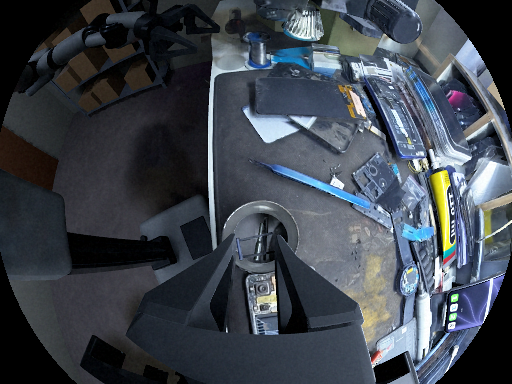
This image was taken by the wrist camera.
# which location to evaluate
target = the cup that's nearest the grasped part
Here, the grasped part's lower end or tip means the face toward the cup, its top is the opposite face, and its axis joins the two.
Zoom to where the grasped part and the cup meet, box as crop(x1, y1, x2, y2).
crop(160, 160, 340, 340)
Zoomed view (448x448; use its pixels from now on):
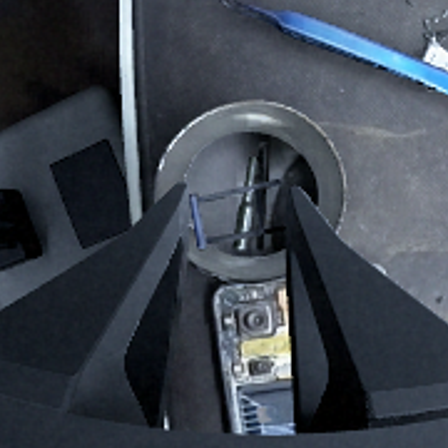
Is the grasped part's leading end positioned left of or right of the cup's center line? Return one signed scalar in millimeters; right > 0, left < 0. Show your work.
Lower end at (239, 214), cup at (249, 193)
Gap along the axis ≈ 5.2 mm
Pushed straight in, it lands at (239, 214)
Its miss has a component of 10.0 px left
Scale that way ≈ 3.42 px/mm
Offset = 10.0 / 3.42 = 2.9 mm
Final answer: -2.9
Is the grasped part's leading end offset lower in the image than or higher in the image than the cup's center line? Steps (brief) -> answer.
Lower end at (239, 214), cup at (249, 193)
Gap along the axis ≈ 5.2 mm
Pushed straight in, it lands at (239, 214)
Its miss has a component of 21.1 px down in the image
Scale that way ≈ 3.38 px/mm
Offset = 21.1 / 3.38 = 6.2 mm
Final answer: lower
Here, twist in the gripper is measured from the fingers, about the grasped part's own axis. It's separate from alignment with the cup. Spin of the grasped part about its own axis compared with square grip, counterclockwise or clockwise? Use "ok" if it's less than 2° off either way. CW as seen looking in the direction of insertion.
counterclockwise
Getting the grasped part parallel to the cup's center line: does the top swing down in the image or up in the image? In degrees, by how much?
Hard to tell from this view: somewhere between 4° down and 70° down. A closer look or another angle would help.
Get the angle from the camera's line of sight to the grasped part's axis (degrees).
11
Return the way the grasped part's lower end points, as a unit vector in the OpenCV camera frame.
[0.01, 0.47, 0.88]
